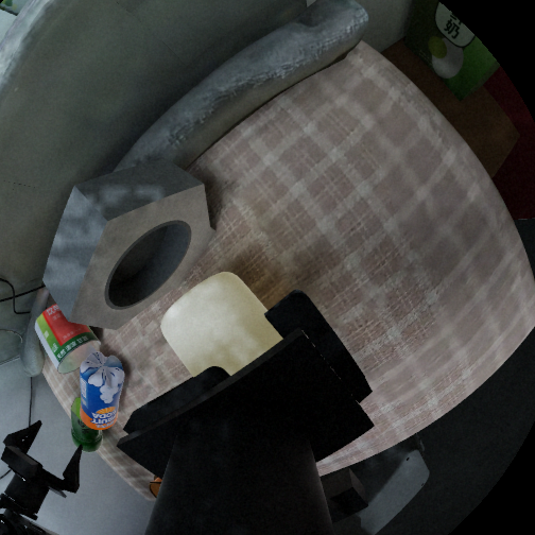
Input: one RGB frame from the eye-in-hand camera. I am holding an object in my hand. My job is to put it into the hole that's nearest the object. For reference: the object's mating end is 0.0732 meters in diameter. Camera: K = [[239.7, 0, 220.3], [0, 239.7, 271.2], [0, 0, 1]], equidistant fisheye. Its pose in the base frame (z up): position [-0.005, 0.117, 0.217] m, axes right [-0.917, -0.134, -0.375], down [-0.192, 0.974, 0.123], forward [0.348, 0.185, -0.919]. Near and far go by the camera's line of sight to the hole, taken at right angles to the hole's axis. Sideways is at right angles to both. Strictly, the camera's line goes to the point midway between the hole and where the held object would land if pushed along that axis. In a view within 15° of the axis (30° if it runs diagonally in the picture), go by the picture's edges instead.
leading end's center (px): (195, 298)
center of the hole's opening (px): (151, 268)
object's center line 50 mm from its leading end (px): (236, 350)
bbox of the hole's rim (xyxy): [108, 224, 188, 306]
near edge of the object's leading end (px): (187, 290)
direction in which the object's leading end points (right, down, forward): [-0.62, -0.75, 0.25]

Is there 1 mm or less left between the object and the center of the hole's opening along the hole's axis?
no
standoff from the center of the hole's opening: 37 mm
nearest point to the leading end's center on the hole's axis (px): (185, 301)
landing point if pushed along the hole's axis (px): (163, 268)

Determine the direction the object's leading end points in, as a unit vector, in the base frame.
[0.80, -0.60, -0.09]

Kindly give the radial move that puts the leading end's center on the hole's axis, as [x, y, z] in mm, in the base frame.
[-1.4, -2.5, 17.5]

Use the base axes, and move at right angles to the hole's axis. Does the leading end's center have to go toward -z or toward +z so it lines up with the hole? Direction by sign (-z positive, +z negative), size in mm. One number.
-17

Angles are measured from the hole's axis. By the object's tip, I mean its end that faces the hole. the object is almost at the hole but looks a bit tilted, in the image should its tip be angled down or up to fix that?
its tip should be angled down.

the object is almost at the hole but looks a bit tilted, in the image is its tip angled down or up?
its tip is angled up.

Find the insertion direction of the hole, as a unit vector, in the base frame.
[0.88, -0.48, 0.00]

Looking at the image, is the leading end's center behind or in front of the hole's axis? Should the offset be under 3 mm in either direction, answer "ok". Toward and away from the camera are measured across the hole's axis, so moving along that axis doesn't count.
behind

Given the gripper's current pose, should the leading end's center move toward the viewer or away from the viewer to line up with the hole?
toward

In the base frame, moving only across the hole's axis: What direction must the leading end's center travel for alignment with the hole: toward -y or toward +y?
-y
